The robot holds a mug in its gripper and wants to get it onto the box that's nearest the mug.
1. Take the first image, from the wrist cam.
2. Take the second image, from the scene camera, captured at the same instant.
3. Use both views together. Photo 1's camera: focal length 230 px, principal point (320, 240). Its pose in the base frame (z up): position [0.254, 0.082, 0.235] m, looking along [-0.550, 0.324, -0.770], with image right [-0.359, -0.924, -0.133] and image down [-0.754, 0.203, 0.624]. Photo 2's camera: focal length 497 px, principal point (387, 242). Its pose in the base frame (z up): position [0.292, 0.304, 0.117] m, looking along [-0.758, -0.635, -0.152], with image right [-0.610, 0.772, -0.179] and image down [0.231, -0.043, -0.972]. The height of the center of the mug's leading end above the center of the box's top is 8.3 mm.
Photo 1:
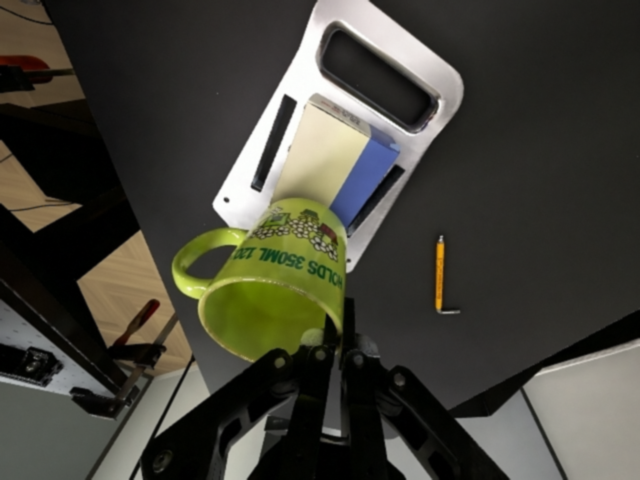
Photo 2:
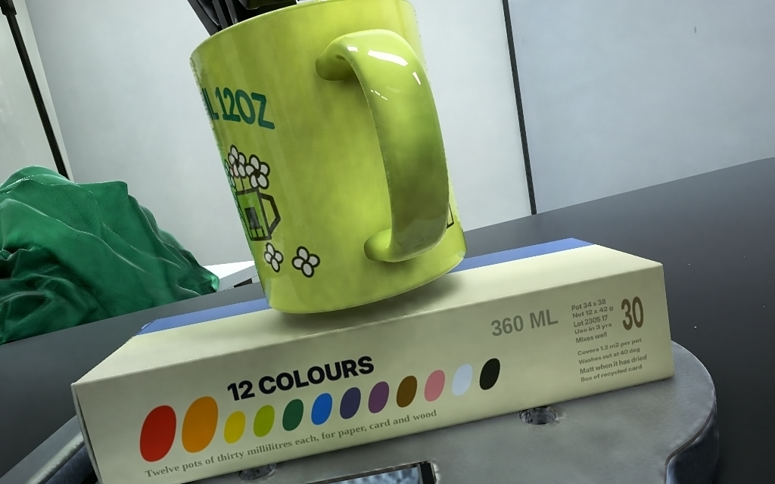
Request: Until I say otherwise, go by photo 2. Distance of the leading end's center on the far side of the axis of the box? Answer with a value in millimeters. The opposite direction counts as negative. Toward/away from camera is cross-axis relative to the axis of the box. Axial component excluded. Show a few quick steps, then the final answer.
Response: Photo 2: leading end at (367, 274), box at (370, 295)
Photo 1: leading end at (301, 239), box at (300, 231)
Let g be the gap along the axis, d the offset away from photo 2's camera, and s the offset to the right in photo 2
s ≈ 0.6 mm
In photo 2 it looks 8.9 mm out along the axis: 0.97 g + 0.25 d = 8.9
In photo 1 it looks 3.2 mm across the axis (right is positive): 0.99 d - 0.14 s = 3.2
Solving: g = 8.3 mm, d = 3.3 mm
Answer: 3.3

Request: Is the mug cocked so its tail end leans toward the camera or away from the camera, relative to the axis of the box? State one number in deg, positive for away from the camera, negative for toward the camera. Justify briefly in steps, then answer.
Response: If it were straight, the mug would be seen about 78° from end-on
It's seen about 76° from end-on
Its tail end leans 78 - 76 = 2° toward the camera, so its leading end points away from the camera
Answer: -2

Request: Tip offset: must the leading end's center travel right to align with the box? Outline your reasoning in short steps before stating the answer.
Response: Leading end at (367, 274), box at (370, 295)
Gap along the axis ≈ 8.3 mm
Pushed straight on, it lands at (371, 293)
Its miss has a component of 1.6 px right
Scale that way ≈ 2.41 px/mm
Offset = 1.6 / 2.41 = 0.7 mm
Answer: No

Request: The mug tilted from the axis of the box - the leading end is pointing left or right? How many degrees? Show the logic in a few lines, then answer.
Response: Leading end at (367, 274)
50 mm back along its center line: (336, 156)
If it were straight, that would be at (344, 154)
The difference has a component of 8.8 px left
At about 2.51 px/mm, that's 8.8 / 2.51 = 3.5 mm
Its tail end leans asin(3.5 / 50) = 4° that way, so its leading end points right
Answer: Right, 4°
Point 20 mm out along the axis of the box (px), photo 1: (295, 245)
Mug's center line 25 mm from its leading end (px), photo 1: (295, 256)
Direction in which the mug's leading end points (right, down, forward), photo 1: [0.13, -0.56, 0.82]
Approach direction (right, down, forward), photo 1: [0.13, -0.62, 0.77]
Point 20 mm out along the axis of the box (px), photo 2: (361, 248)
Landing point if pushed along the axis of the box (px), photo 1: (303, 233)

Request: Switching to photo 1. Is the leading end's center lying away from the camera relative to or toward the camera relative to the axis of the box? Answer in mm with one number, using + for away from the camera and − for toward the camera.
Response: 1.2
